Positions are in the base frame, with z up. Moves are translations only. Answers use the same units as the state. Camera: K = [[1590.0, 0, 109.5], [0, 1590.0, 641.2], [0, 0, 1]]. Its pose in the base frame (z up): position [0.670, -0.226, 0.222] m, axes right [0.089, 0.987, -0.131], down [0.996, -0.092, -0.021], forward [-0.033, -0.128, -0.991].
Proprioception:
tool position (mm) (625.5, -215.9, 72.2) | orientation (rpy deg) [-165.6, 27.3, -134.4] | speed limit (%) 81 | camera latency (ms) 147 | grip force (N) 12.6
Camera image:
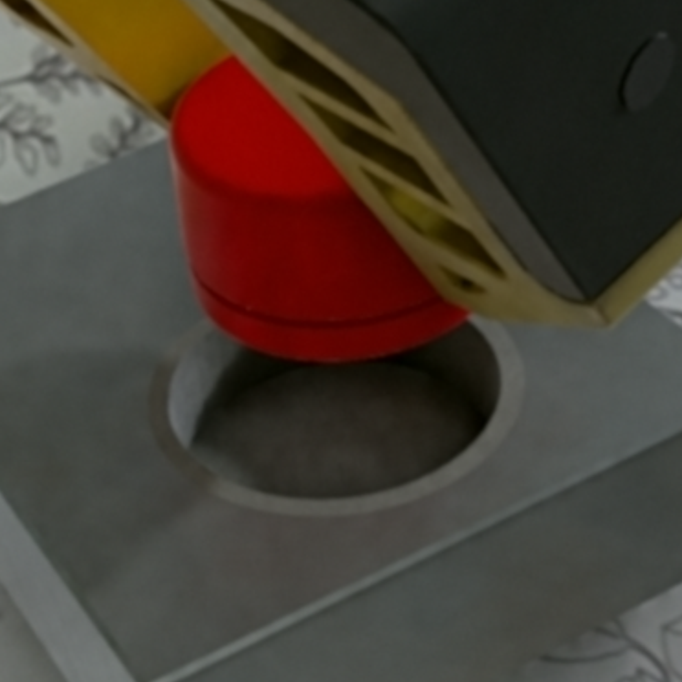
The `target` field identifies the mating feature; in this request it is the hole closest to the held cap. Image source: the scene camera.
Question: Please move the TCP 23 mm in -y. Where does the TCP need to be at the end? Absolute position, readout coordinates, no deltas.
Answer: (625.5, -238.9, 72.2)

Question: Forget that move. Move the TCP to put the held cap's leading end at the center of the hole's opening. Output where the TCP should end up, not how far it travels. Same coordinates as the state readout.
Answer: (636.4, -218.4, 67.5)
